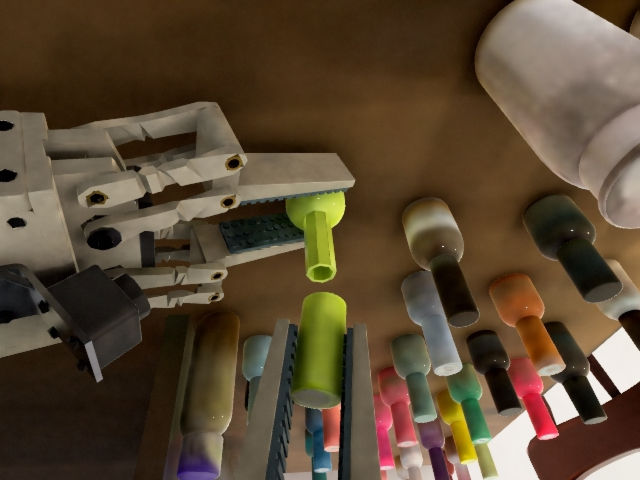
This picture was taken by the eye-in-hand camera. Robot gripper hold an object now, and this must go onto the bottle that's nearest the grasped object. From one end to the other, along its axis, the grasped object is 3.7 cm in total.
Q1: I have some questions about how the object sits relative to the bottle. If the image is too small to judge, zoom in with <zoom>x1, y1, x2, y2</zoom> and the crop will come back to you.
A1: <zoom>210, 210, 420, 420</zoom>
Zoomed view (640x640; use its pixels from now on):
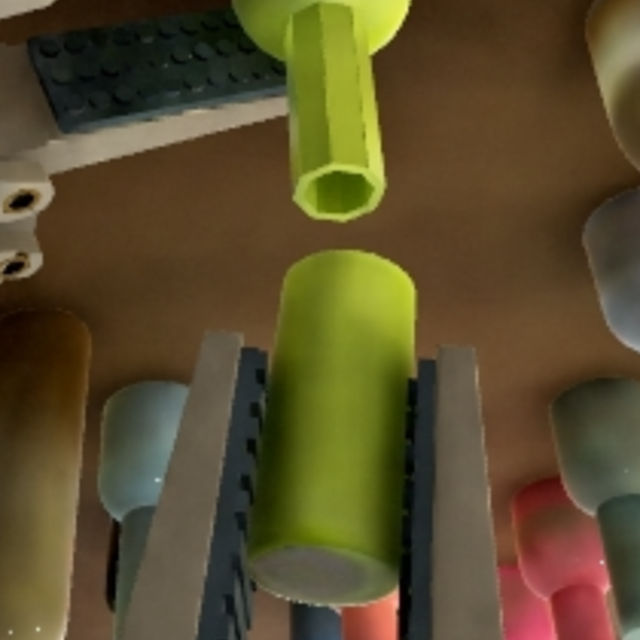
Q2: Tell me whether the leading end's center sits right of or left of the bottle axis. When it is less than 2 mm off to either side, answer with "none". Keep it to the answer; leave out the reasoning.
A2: none
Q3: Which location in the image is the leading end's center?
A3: (349, 286)
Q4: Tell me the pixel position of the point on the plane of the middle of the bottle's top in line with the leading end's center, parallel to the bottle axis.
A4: (339, 177)
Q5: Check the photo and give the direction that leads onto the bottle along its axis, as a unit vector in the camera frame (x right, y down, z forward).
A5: [-0.07, -0.72, 0.69]
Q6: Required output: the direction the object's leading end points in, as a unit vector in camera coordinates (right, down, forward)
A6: [0.08, -0.71, 0.70]
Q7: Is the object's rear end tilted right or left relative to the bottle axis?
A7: Left
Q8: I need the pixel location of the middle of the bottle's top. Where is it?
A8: (338, 193)
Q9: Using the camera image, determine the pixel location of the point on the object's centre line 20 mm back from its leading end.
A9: (336, 431)
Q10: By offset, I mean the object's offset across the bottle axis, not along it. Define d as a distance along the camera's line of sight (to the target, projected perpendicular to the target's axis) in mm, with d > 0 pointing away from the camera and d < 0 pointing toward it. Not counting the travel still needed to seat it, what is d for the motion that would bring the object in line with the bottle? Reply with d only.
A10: 3.4
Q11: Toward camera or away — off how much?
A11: 3.4 mm toward the camera.
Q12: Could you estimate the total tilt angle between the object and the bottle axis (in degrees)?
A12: 9
